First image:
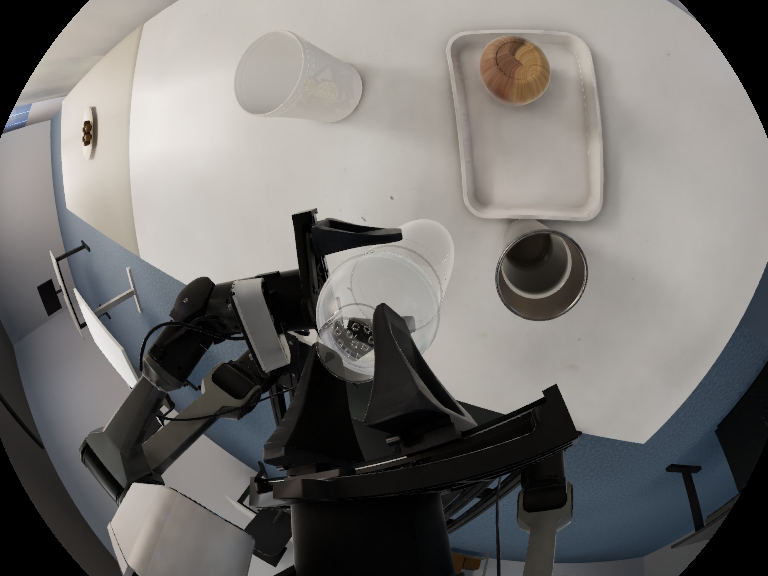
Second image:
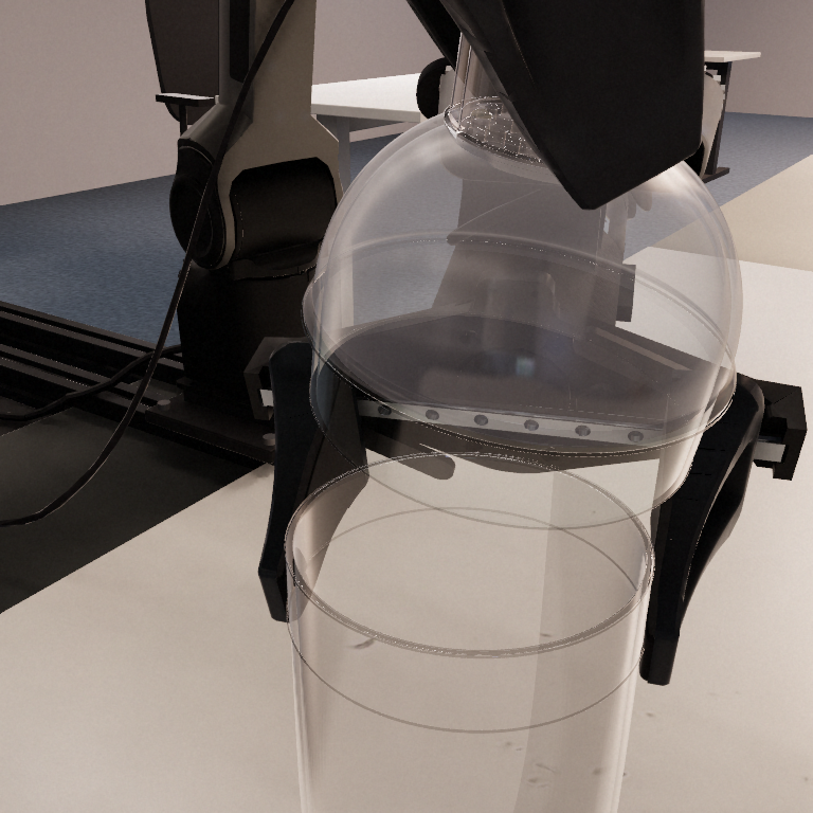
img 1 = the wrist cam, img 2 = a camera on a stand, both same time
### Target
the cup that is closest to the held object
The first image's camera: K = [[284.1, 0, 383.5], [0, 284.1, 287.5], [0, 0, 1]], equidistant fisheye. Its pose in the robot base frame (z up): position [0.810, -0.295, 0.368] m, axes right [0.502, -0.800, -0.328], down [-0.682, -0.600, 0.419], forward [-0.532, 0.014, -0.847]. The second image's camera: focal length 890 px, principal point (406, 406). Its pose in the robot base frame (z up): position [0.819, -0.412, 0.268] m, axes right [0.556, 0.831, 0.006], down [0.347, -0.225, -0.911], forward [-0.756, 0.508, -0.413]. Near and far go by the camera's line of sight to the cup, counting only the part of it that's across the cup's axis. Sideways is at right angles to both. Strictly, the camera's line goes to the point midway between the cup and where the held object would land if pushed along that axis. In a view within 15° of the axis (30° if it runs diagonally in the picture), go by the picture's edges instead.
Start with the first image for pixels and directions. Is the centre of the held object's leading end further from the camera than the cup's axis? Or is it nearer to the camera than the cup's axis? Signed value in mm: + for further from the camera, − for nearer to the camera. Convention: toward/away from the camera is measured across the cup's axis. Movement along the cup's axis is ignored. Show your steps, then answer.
The first image: leading end at (384, 304), cup at (394, 291)
The second image: leading end at (500, 402), cup at (467, 534)
Let g be the gap along the axis, d the offset away from the first image's camera, and s the offset to the right in the first image
s ≈ -0.7 mm
In the first image it looks 12.3 mm out along the axis: 0.52 g + 0.85 d = 12.3
In the second image it looks 28.1 mm out along the axis: 0.84 g + 0.41 d - 0.35 s = 28.1
Solving: g = 37.2 mm, d = -8.3 mm
Answer: -8.3
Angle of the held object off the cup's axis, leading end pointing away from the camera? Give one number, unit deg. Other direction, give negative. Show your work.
If it were straight, the held object would be seen about 35° from end-on
It's seen about 24° from end-on
Its tail end leans 35 - 24 = 11° nearer to the camera, so its leading end points further from the camera
Answer: 11
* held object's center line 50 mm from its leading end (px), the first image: (364, 331)
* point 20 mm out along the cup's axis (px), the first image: (387, 302)
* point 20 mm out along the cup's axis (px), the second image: (470, 459)
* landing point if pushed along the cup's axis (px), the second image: (492, 550)
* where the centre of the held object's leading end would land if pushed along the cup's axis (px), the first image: (398, 284)
